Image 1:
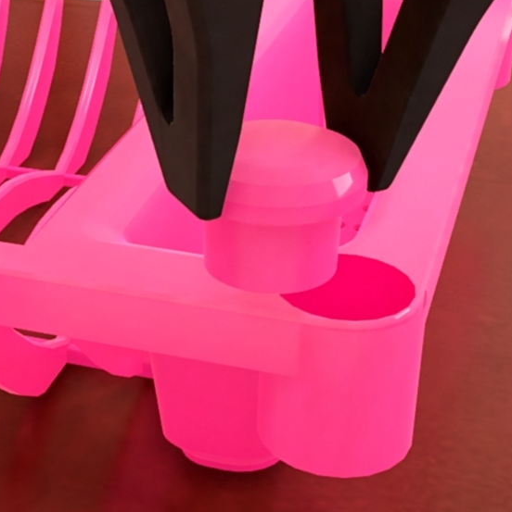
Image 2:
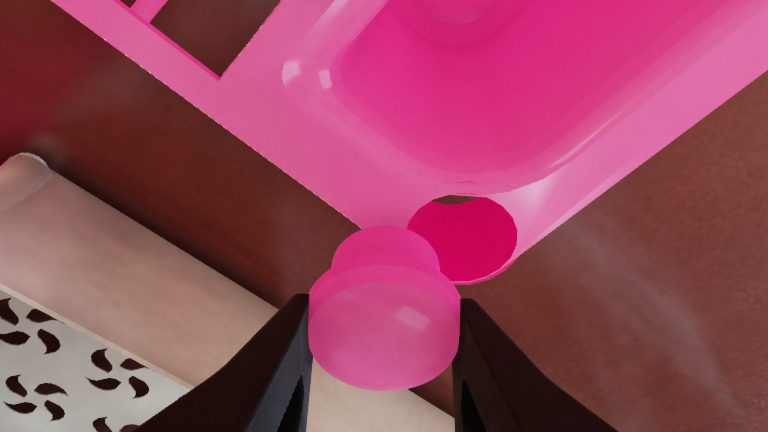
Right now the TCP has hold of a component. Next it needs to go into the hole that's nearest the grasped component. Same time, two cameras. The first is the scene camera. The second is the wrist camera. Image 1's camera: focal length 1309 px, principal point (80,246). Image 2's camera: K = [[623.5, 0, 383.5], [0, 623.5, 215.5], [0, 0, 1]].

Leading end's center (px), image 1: (269,262)
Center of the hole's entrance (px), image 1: (344,286)
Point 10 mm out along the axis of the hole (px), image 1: (348,235)
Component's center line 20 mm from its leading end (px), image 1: (274,151)
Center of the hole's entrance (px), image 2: (460,239)
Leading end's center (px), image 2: (385,269)
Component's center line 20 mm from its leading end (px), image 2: (383,340)
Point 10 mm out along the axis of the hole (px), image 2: (464,268)
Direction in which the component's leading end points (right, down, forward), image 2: [0.02, -0.56, 0.83]
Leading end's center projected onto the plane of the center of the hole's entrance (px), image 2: (386,242)
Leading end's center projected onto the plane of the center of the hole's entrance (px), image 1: (267,308)
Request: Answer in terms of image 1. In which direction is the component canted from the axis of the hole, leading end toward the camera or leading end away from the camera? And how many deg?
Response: Toward, 1°
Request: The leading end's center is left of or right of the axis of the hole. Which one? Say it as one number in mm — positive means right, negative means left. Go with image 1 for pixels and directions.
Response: -12.8
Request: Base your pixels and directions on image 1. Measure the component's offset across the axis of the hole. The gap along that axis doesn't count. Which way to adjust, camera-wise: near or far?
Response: Far.
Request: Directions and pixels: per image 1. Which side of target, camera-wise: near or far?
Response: Near.
